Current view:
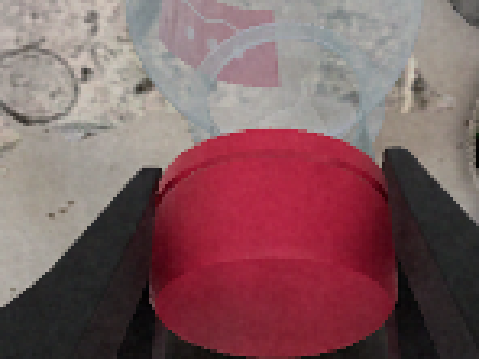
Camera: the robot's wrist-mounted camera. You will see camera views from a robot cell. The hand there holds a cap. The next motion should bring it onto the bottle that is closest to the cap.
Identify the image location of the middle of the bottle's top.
(292, 173)

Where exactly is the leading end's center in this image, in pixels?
(273, 199)

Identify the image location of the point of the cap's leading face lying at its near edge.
(263, 127)

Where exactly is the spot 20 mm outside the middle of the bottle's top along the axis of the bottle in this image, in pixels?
(302, 268)

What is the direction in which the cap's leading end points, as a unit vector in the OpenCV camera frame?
[0.01, -0.66, 0.75]

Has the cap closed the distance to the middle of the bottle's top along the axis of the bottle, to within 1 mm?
no

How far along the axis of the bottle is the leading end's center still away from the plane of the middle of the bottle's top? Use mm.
8.9 mm

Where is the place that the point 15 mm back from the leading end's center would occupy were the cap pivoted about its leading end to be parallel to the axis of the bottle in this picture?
(279, 277)

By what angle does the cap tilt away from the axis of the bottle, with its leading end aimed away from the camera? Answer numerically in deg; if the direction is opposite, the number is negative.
-15

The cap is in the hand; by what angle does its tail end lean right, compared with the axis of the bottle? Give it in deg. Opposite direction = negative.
-4

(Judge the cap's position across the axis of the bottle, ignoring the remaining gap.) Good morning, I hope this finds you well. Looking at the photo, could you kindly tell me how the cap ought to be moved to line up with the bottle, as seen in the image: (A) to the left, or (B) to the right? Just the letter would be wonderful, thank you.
B

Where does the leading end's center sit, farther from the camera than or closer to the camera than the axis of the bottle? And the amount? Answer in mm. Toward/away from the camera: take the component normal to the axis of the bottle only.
closer, 2.9 mm

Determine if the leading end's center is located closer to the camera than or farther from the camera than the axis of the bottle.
closer
